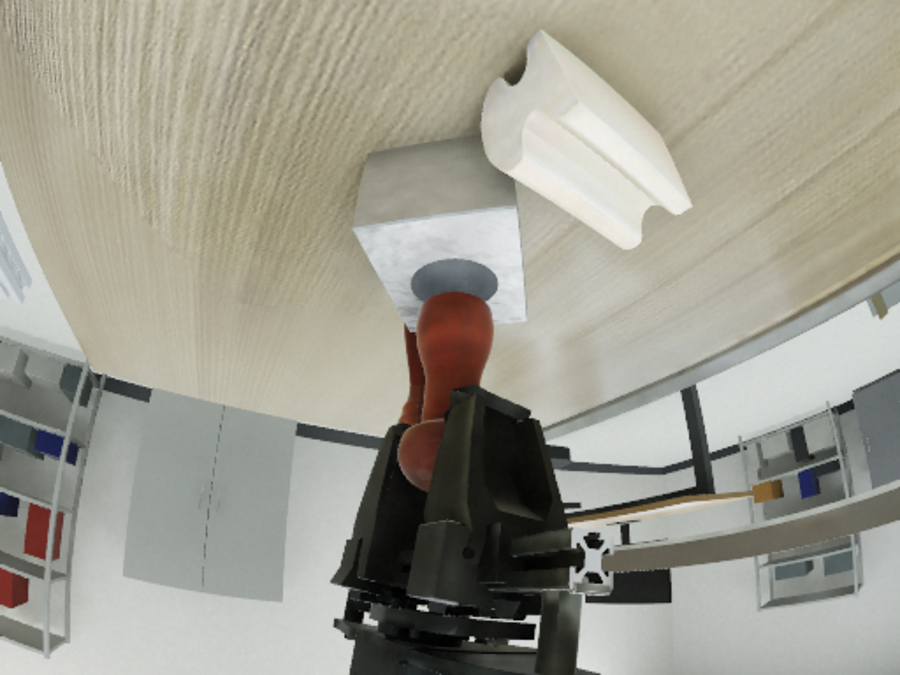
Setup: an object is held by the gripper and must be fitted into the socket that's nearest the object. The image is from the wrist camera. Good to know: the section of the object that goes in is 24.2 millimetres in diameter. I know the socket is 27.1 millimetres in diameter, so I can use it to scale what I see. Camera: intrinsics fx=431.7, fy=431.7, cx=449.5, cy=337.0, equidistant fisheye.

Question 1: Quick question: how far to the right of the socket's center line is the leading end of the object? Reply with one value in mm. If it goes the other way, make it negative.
0.4

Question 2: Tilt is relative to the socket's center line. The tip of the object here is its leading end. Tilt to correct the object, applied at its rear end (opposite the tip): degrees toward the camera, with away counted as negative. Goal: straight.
-5°

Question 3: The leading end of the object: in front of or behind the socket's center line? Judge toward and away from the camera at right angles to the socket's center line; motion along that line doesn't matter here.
Behind

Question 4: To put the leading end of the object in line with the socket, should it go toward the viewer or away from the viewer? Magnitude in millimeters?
9.2 mm toward
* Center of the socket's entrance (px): (454, 286)
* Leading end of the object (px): (455, 313)
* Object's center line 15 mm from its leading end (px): (454, 353)
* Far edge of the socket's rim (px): (454, 309)
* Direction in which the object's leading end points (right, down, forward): [0.04, -0.84, 0.54]
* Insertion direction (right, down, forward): [0.00, -0.88, 0.47]
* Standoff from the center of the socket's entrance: 4.2 mm
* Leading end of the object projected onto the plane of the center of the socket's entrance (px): (455, 302)
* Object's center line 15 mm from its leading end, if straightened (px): (456, 355)
